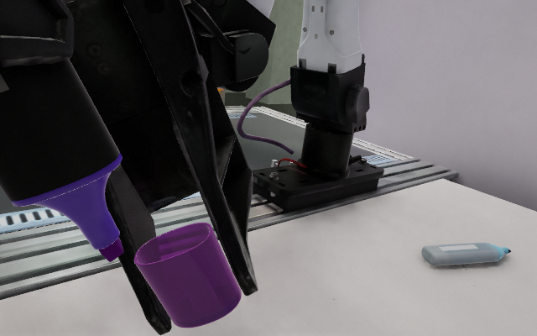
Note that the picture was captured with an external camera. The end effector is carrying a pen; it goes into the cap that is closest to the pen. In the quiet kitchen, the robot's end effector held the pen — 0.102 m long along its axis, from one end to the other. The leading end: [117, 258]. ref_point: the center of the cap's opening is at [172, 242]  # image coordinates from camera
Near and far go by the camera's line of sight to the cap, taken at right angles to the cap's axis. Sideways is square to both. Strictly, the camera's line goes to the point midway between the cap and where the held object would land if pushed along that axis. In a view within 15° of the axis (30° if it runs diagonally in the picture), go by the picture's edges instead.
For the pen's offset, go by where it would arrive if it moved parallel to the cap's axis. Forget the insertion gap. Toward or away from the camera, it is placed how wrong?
Too much toward the camera
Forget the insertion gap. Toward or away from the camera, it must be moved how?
Away from the camera
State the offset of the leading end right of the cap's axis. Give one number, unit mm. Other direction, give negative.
-15.6
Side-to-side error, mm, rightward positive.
-15.6 mm
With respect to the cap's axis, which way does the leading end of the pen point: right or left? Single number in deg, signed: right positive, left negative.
-1
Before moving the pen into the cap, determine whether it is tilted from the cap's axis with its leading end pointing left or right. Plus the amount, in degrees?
1° left
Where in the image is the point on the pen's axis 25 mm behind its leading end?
[71, 183]
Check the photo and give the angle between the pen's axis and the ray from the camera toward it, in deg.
62
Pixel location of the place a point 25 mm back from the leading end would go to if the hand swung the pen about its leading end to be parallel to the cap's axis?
[69, 184]
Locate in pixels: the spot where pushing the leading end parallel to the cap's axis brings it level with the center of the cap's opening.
[135, 287]
